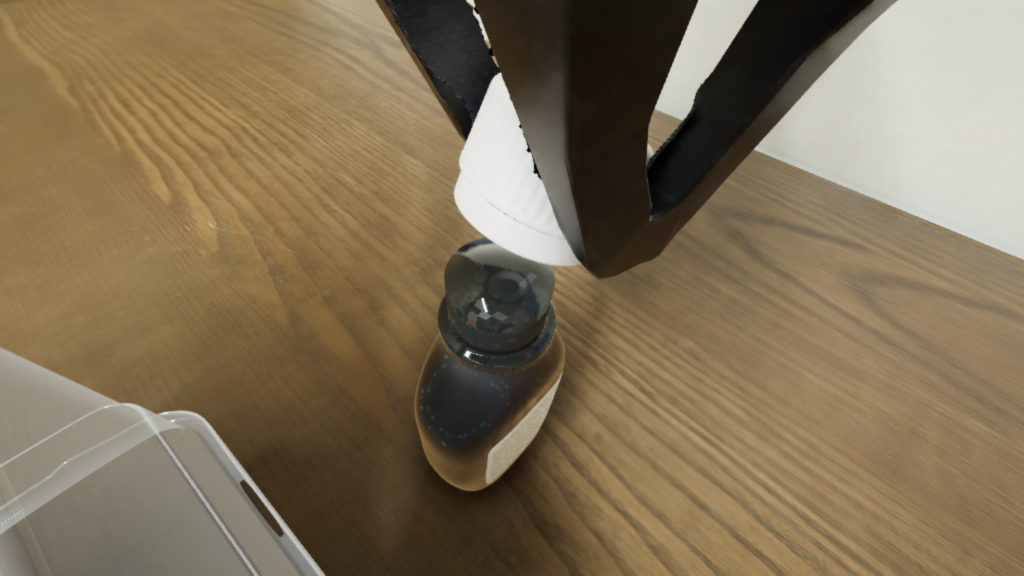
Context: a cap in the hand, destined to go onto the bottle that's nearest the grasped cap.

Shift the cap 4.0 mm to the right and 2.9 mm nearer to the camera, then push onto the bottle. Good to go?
Not yet. That move goes the wrong way. Tilt the cap's top 18° to the left and 14° nearer to the camera, pivoting on its leading end. Move the cap 4.0 mm to the left and 2.9 mm nearer to the camera. Then guide it straight on.
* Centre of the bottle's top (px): (500, 275)
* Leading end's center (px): (525, 218)
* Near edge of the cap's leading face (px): (529, 261)
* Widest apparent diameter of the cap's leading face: 151 px
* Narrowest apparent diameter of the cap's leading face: 65 px
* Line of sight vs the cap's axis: 65°
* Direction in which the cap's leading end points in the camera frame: [-0.39, 0.73, 0.57]
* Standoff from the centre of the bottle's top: 14.0 mm
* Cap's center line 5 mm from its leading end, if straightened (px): (528, 198)
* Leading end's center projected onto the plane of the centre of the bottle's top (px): (519, 267)
